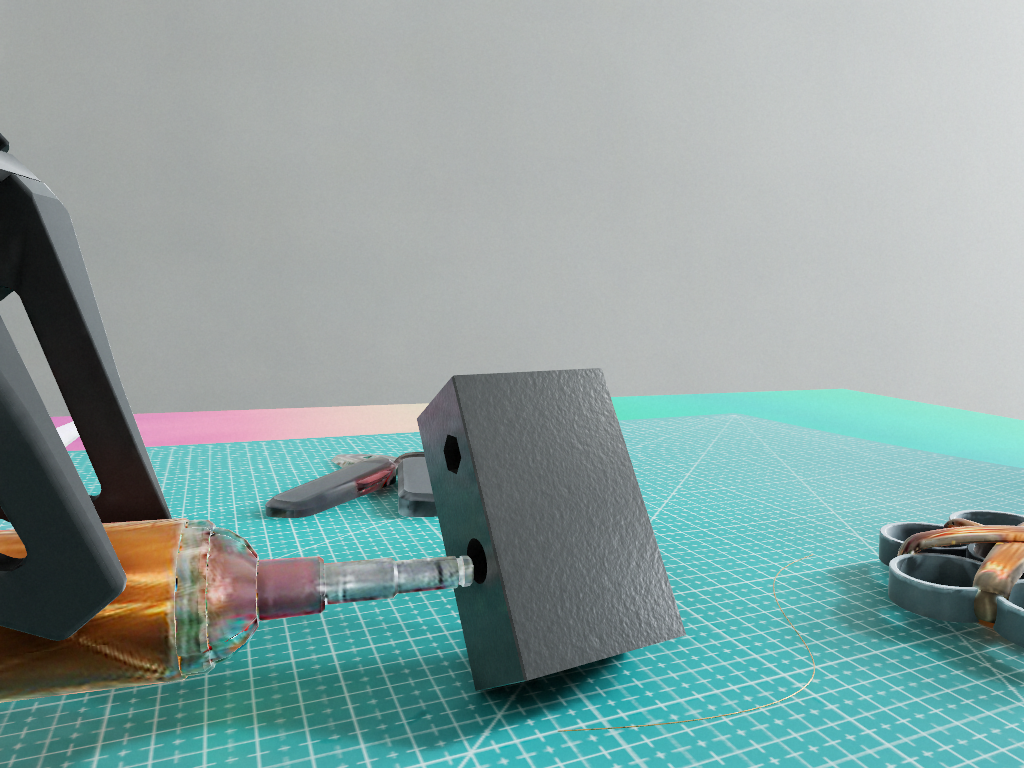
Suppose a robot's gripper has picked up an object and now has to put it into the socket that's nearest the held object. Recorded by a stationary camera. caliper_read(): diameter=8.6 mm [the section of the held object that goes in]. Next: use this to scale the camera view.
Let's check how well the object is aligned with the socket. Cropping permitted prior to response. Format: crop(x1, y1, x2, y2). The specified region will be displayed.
crop(320, 470, 510, 660)
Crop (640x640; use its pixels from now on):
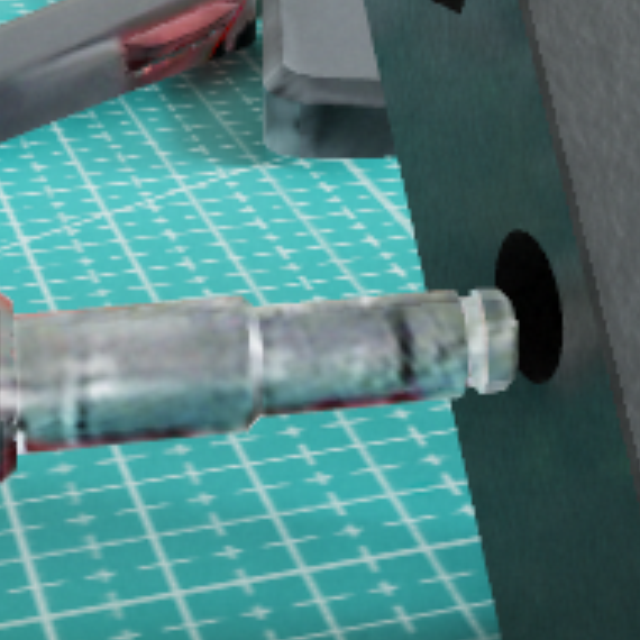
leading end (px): [510, 338]
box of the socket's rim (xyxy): [495, 230, 562, 383]
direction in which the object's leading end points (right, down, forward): [0.96, -0.02, 0.27]
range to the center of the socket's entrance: 17.0 cm
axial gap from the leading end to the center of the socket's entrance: 0.13 cm
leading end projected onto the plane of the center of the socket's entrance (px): [528, 334]
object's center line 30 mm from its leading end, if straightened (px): [65, 424]
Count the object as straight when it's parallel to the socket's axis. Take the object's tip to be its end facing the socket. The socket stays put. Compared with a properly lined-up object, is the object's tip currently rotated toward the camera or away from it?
The tip is rotated 12° toward the camera.
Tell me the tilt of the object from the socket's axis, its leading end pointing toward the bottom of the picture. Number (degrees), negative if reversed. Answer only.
+5
